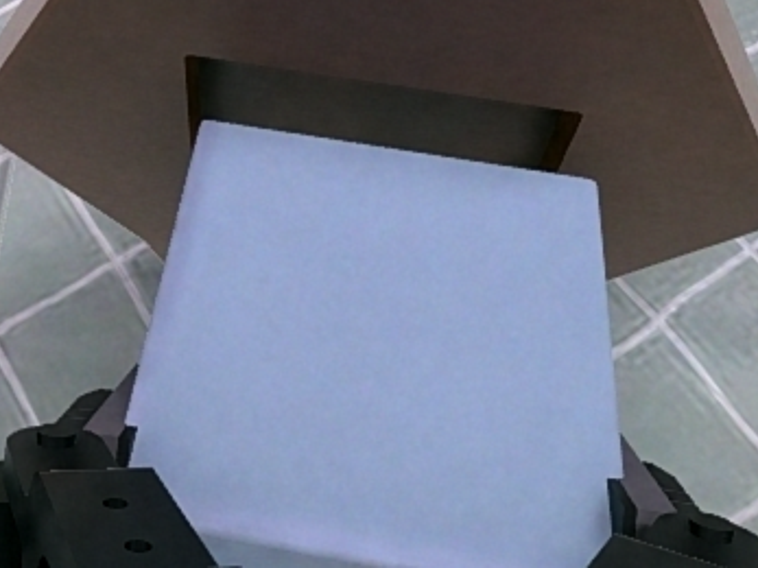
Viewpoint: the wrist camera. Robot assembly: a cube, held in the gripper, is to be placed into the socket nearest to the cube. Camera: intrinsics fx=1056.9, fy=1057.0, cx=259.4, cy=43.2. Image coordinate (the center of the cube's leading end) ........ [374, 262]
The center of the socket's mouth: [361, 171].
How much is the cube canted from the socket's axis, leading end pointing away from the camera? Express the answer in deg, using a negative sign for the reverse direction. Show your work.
If it were straight, the cube would be seen about 69° from end-on
It's seen about 55° from end-on
Its back end leans 69 - 55 = 14° nearer to the camera, so its leading end points further from the camera
=> +14
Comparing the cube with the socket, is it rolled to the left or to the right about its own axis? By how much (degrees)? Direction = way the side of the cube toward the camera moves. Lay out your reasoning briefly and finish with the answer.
Across its leading end, its midline runs from [193, 240] to [564, 284]
Matched to the socket, that would run from [193, 237] to [563, 287]
So it's rolled about 1° to the left
=> 1 degree left
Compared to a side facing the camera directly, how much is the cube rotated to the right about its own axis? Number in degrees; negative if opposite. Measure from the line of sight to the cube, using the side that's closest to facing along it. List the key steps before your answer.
Across its leading end, its midline runs from [193, 240] to [564, 284]
Square to the camera, that would run from [193, 240] to [564, 284]
So it's rolled about 0°
=> 0
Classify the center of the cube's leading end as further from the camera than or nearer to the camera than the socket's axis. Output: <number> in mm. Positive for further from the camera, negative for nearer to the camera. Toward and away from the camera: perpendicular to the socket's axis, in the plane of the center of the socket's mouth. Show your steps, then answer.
Leading end at [374, 262], socket at [361, 171]
Gap along the axis ≈ 16.7 mm
Pushed straight in, it lands at [382, 183]
Its miss has a component of 9.8 px further from the camera
Scale that way ≈ 2.21 px/mm
Offset = 9.8 / 2.21 = 4.4 mm
=> +4.4
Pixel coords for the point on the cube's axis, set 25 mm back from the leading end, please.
[363, 380]
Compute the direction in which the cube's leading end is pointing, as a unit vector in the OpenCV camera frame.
[0.16, -0.68, 0.72]
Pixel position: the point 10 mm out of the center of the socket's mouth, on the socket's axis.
[356, 217]
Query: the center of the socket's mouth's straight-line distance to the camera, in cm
21.0 cm
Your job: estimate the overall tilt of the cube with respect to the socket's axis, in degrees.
14
